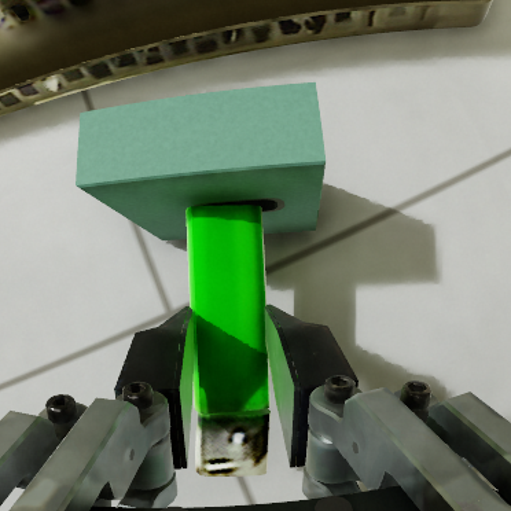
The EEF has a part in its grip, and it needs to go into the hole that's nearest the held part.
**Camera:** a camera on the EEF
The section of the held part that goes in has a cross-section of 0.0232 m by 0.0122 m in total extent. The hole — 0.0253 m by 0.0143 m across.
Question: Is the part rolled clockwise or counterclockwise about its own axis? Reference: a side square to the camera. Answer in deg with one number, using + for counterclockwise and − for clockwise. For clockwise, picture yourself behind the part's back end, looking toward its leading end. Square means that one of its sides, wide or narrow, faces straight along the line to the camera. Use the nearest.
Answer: -9

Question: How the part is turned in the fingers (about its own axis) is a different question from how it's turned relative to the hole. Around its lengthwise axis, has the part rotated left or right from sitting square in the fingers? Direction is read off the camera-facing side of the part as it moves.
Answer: Right
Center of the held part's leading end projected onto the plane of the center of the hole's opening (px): (223, 202)

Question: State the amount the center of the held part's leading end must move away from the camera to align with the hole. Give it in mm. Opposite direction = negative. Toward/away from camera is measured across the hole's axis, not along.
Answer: 6.3

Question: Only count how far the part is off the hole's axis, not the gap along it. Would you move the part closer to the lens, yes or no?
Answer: No
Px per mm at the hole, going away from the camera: 0.8
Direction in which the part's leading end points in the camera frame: [-0.03, -1.00, 0.07]
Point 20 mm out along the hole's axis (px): (241, 269)
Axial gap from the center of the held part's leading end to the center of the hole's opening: 2.0 mm
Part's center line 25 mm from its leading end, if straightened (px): (226, 290)

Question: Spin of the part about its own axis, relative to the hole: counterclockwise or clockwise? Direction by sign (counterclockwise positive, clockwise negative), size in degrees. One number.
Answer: -18
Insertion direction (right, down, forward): [-0.02, -0.99, 0.17]
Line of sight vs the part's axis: 80°
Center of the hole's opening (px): (238, 207)
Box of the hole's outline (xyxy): [199, 199, 277, 214]

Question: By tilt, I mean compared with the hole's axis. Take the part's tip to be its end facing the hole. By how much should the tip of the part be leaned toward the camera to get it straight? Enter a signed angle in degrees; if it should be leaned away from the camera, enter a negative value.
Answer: -6°
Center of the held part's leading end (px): (223, 208)

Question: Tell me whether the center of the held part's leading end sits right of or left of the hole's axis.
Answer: Left
